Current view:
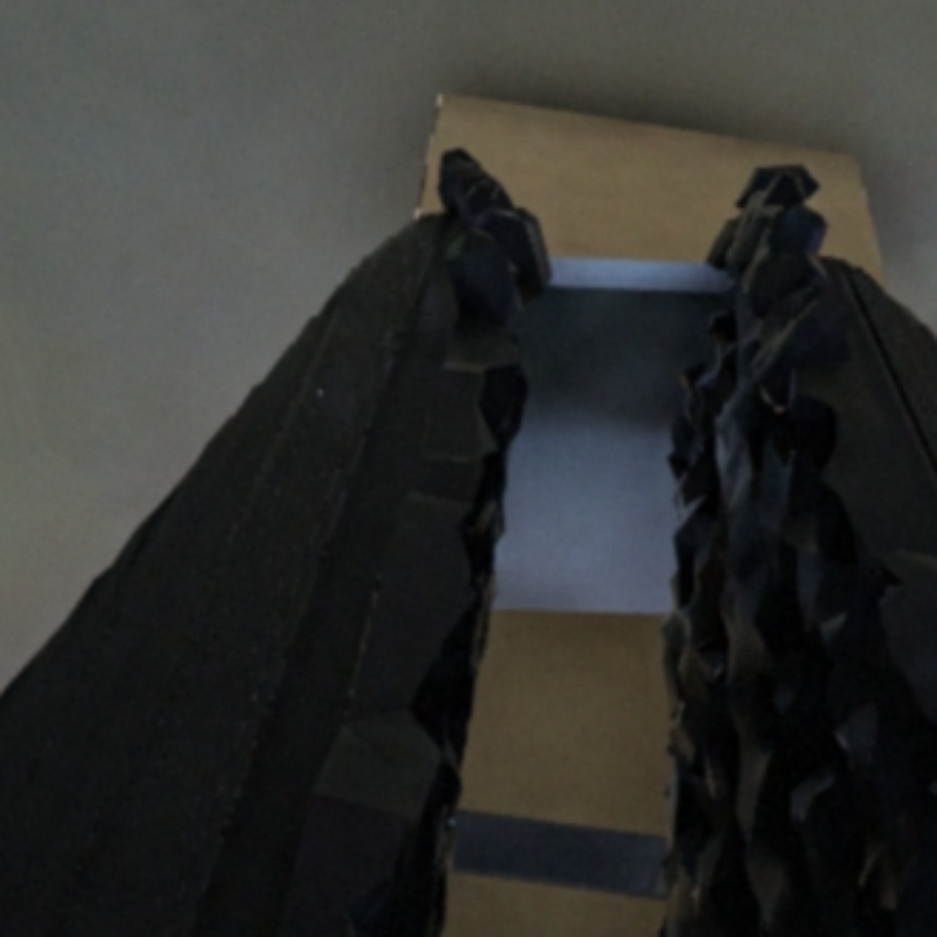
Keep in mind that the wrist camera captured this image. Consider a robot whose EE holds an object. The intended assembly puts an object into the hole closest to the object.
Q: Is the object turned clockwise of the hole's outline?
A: No.
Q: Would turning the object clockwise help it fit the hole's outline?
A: Yes.
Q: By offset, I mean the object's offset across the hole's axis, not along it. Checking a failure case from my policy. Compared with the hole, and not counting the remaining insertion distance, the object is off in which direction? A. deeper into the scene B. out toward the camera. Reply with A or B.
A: A
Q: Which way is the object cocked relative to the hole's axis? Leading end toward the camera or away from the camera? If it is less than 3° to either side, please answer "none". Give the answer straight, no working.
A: away
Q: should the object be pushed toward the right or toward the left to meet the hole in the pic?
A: toward the right
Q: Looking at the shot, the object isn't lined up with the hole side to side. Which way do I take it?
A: Right
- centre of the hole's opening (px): (545, 852)
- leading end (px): (559, 600)
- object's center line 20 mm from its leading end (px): (599, 419)
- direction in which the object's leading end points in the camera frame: [-0.06, 0.53, 0.85]
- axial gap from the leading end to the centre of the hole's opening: 15 mm
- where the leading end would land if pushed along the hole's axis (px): (520, 768)
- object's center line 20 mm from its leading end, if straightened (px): (627, 311)
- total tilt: 19.9°
